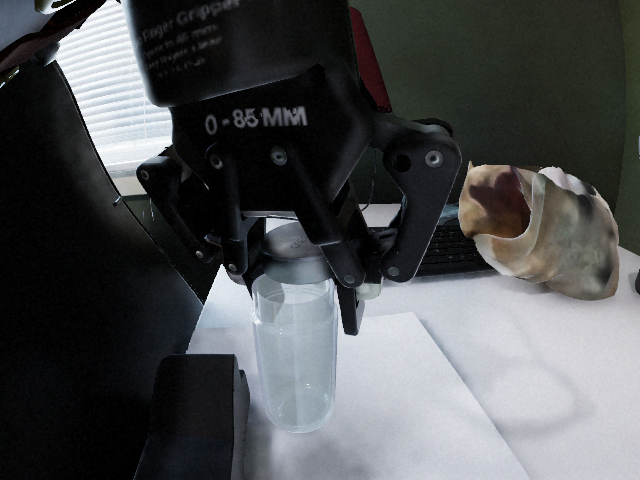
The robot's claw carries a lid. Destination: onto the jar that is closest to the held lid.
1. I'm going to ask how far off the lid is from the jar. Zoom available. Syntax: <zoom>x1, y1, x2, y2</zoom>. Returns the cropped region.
<zoom>210, 170, 400, 360</zoom>
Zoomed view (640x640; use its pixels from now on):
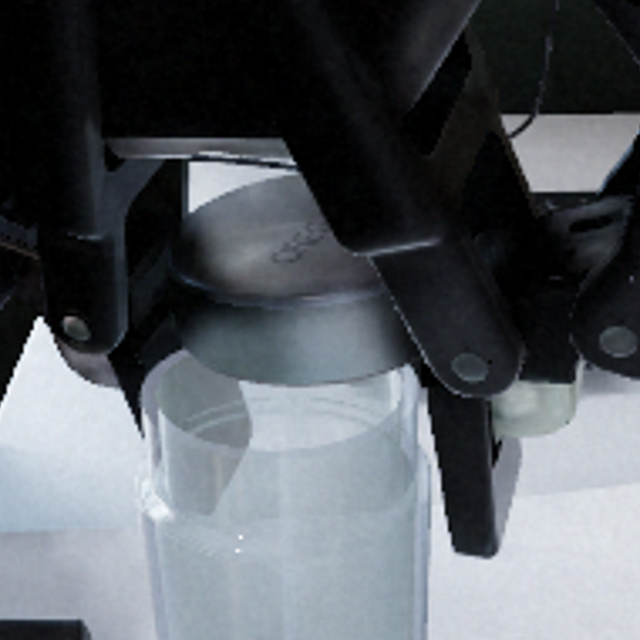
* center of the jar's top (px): [279, 385]
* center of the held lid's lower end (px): [324, 306]
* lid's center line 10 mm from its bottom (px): [316, 246]
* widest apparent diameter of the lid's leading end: 298 px
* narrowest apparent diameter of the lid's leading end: 143 px
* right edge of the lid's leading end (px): [471, 288]
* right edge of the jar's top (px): [419, 380]
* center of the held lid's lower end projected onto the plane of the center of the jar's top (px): [325, 333]

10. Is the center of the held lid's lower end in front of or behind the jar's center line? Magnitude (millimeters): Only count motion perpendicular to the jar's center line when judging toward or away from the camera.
behind, 16.1 mm

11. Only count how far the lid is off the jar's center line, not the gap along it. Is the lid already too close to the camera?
No

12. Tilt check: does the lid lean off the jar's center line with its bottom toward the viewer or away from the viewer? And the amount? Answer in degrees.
away, 5 degrees

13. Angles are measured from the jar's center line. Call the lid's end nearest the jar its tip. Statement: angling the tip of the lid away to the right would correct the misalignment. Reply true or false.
false

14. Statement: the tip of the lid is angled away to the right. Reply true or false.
true
